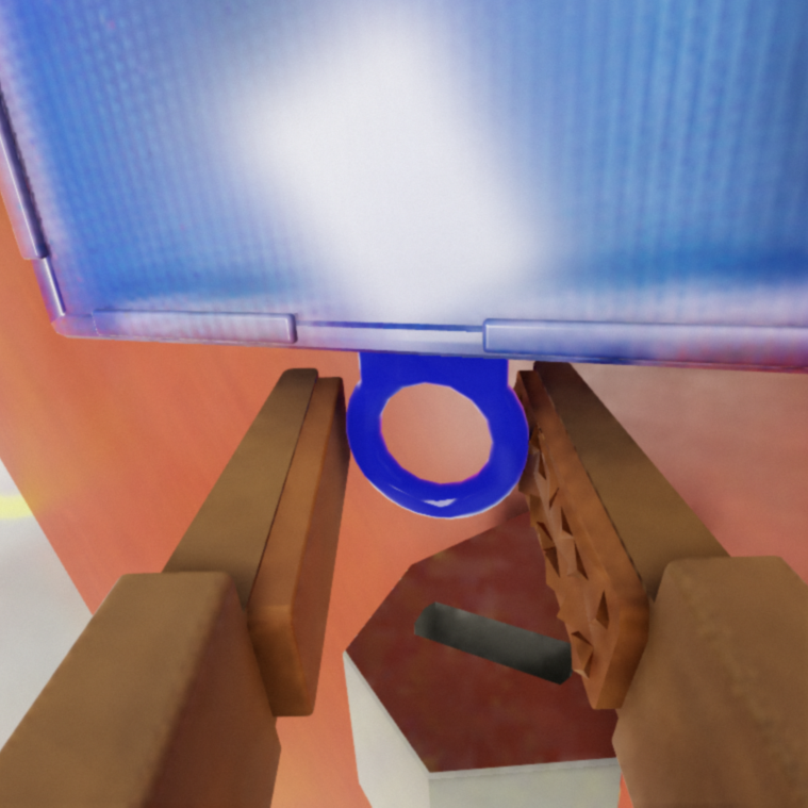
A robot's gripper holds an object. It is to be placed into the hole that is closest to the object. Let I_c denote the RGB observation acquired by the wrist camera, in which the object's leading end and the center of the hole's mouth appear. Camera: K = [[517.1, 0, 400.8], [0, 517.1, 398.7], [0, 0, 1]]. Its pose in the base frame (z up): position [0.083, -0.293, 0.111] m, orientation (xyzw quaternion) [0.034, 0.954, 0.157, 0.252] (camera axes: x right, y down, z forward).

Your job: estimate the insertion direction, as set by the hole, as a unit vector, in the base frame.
[0.09, 1.00, 0.00]
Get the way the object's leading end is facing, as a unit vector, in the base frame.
[0.13, 0.99, -0.04]
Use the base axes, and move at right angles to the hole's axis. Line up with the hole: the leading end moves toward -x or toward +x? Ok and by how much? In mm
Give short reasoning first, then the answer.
Move to the right ≈ 7.1 mm, along [-0.92, 0.09, -0.38]
Move further from the camera ≈ 13.0 mm, along [0.37, -0.03, -0.93]
x: 7.1 × -0.92 + 13.0 × 0.37 = -1.7 mm
=> -x, 1.7 mm
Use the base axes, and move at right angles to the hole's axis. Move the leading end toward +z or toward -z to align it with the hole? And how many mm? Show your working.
Move to the right ≈ 7.1 mm, along [-0.92, 0.09, -0.38]
Move further from the camera ≈ 13.0 mm, along [0.37, -0.03, -0.93]
z: 7.1 × -0.38 + 13.0 × -0.93 = -14.8 mm
=> -z, 14.8 mm
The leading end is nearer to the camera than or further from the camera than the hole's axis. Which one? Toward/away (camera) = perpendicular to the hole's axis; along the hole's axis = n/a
Nearer
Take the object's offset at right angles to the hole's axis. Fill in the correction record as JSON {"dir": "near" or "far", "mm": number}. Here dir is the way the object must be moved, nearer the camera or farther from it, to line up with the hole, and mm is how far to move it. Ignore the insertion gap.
{"dir": "far", "mm": 13.0}
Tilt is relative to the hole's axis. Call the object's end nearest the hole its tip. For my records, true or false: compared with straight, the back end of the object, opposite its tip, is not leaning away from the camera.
True
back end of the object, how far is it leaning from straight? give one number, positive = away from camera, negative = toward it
-3°
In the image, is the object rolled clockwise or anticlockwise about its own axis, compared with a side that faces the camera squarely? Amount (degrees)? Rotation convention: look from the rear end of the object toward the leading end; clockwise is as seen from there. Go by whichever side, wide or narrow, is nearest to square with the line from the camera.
Clockwise, 16°
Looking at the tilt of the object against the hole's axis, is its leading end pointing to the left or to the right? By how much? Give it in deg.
Left, 1°
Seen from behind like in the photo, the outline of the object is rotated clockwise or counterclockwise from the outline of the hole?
counterclockwise
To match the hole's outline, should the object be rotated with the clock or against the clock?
with
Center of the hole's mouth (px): [491, 638]
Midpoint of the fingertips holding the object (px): [426, 413]
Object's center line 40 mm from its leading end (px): [424, 142]
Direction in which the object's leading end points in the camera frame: [0.05, 0.92, 0.38]
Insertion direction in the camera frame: [0.06, 0.94, 0.33]
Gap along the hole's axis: 31.3 mm
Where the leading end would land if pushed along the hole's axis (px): [445, 708]
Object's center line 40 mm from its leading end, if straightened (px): [419, 145]
